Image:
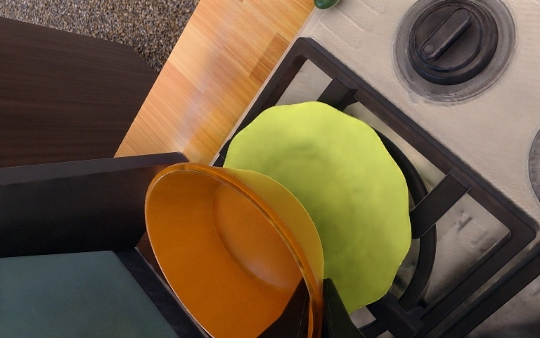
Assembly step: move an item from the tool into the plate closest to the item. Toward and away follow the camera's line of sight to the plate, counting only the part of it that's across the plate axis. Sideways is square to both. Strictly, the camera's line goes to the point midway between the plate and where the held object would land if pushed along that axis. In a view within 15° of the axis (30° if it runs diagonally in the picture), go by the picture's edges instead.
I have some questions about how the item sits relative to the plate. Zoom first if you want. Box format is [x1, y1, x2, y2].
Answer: [150, 38, 450, 338]
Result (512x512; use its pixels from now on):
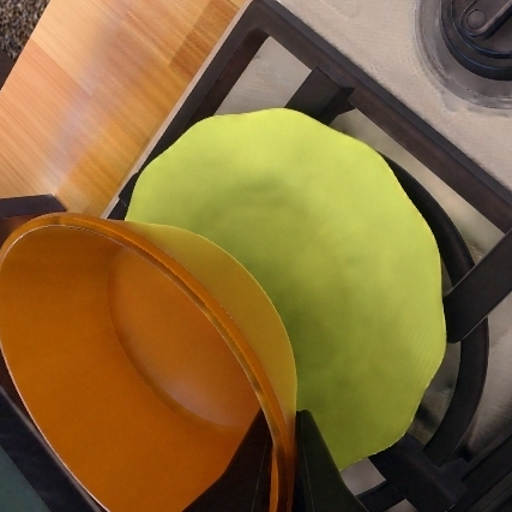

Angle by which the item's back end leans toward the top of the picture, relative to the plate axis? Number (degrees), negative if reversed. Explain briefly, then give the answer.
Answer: Leading end at (199, 332)
20 mm back along its center line: (140, 381)
If it were straight, that would be at (149, 352)
The difference has a component of 25.2 px toward the bottom of the picture
At about 4.93 px/mm, that's 25.2 / 4.93 = 5.1 mm
Its back end leans asin(5.1 / 20) = 15° that way, so its leading end points toward the top of the picture
Final answer: -15

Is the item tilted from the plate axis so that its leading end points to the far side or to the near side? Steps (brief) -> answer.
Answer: If it were straight, the item would be seen about 33° from end-on
It's seen about 52° from end-on
Its back end leans 52 - 33 = 19° to the far side, so its leading end points to the near side
Final answer: near side

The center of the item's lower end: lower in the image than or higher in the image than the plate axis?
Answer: lower

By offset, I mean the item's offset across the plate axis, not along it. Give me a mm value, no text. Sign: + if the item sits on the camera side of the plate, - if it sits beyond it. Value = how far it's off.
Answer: 4.0

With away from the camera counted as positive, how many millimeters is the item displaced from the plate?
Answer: -4.0 mm
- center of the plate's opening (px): (251, 303)
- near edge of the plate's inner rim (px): (387, 251)
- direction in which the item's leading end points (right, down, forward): [0.60, -0.41, 0.68]
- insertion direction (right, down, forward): [0.50, -0.07, 0.87]
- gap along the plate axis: 35.8 mm
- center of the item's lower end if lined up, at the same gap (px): (182, 328)
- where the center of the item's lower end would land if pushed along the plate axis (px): (266, 306)
